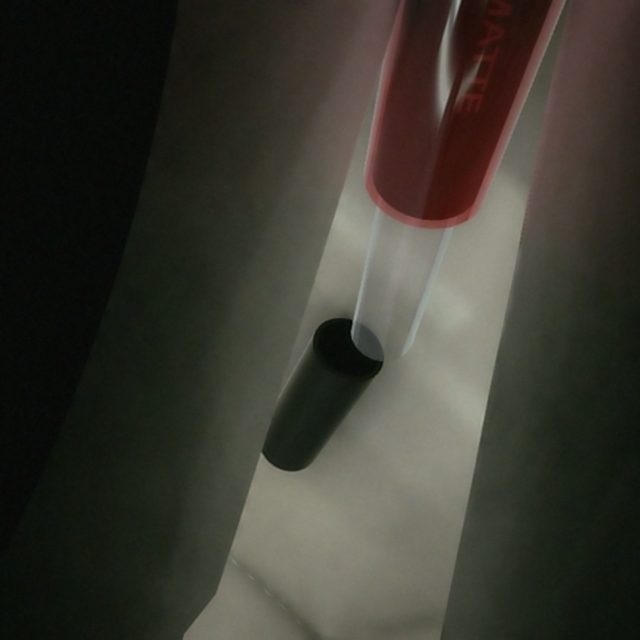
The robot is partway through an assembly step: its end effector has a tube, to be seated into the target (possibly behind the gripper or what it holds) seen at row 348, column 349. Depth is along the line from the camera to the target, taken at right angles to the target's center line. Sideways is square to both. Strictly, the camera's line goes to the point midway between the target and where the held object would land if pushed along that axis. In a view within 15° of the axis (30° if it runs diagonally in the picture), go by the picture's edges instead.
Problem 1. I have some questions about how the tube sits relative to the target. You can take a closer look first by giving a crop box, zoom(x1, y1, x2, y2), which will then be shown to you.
zoom(240, 220, 510, 490)
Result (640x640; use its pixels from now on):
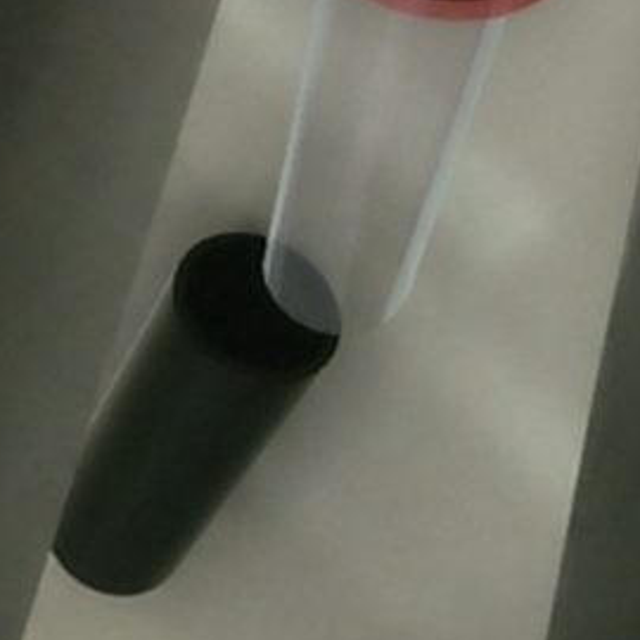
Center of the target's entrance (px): (259, 303)
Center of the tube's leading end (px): (336, 270)
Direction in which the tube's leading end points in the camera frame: [-0.07, 0.53, 0.84]
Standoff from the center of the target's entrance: 9 mm
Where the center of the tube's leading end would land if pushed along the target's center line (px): (289, 339)
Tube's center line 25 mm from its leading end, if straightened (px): (506, 25)
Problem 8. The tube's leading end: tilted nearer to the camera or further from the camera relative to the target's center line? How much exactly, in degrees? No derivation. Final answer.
Further, 12°
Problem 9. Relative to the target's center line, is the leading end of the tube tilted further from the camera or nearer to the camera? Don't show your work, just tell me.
Further
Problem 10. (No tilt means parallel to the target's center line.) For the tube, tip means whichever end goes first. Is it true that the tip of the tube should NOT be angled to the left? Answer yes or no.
no
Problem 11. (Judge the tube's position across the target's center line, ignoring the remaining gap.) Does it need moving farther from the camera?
Yes.
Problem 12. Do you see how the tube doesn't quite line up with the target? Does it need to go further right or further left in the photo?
It needs to go further left.
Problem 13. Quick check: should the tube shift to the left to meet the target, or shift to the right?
It should shift to the left.
